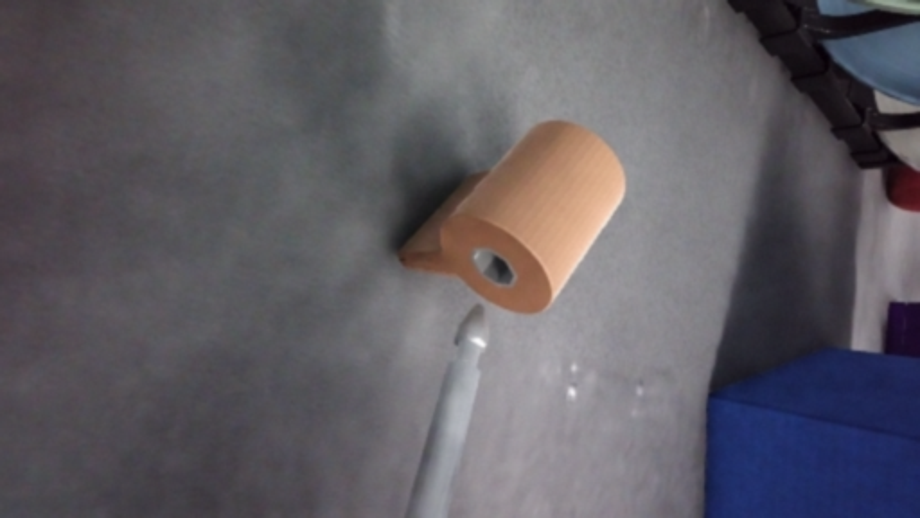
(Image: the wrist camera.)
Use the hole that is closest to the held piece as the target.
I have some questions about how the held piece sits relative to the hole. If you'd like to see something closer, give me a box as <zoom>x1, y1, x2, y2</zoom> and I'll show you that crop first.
<zoom>340, 200, 560, 420</zoom>
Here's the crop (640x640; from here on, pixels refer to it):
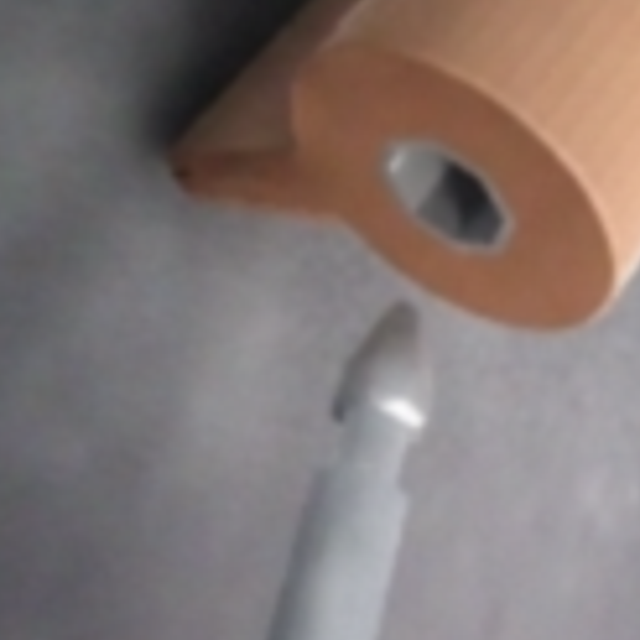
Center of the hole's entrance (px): [444, 196]
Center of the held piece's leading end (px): [405, 310]
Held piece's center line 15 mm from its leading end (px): [364, 465]
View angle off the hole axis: 60 degrees
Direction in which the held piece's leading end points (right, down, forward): [0.22, -0.70, 0.68]
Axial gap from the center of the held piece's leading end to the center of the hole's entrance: 10.0 mm
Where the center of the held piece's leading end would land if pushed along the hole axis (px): [471, 224]
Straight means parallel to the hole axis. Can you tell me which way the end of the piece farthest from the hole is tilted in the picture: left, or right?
Right
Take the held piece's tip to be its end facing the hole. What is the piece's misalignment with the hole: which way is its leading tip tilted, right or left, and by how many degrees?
Left, 18 degrees
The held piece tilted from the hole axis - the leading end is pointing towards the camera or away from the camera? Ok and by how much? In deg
15 degrees away
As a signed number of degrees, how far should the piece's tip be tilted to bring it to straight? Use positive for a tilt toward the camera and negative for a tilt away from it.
+15°
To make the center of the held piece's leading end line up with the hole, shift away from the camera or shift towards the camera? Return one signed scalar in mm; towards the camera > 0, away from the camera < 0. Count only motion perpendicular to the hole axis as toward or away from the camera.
0.9
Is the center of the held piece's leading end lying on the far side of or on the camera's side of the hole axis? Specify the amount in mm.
0.9 mm to the far side
